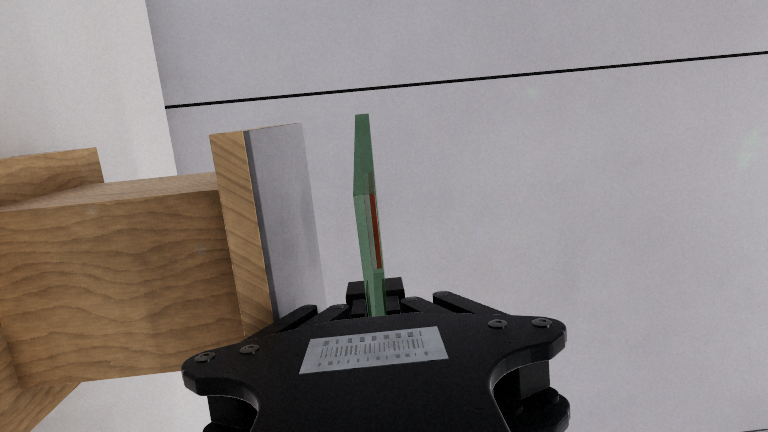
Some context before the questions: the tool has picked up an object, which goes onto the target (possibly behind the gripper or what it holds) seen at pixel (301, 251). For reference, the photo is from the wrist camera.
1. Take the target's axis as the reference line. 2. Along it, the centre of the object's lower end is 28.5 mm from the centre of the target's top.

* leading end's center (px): (366, 247)
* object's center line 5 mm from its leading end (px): (377, 246)
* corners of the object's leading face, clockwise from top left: (354, 114), (373, 273), (381, 420), (352, 195)
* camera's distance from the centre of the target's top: 20.9 cm
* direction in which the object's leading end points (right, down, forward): [-1.00, 0.10, -0.01]
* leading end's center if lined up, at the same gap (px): (366, 244)
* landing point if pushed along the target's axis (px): (301, 254)
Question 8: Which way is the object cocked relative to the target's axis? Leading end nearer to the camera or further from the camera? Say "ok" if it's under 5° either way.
ok
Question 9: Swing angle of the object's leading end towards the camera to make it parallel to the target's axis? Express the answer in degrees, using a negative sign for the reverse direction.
+1
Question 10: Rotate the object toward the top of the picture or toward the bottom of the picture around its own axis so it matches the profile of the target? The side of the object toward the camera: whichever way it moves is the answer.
up
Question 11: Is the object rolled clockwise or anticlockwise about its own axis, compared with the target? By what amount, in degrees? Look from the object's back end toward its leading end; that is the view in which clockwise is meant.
anticlockwise, 13°
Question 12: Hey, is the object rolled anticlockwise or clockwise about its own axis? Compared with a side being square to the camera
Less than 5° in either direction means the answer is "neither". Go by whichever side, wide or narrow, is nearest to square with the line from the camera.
anticlockwise
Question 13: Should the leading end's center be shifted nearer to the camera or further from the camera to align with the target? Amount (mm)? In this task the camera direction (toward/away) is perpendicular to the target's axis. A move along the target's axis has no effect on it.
Hard to tell from this view: somewhere between 1 mm nearer and 11 mm further. I'd look again from closer, or from another side.
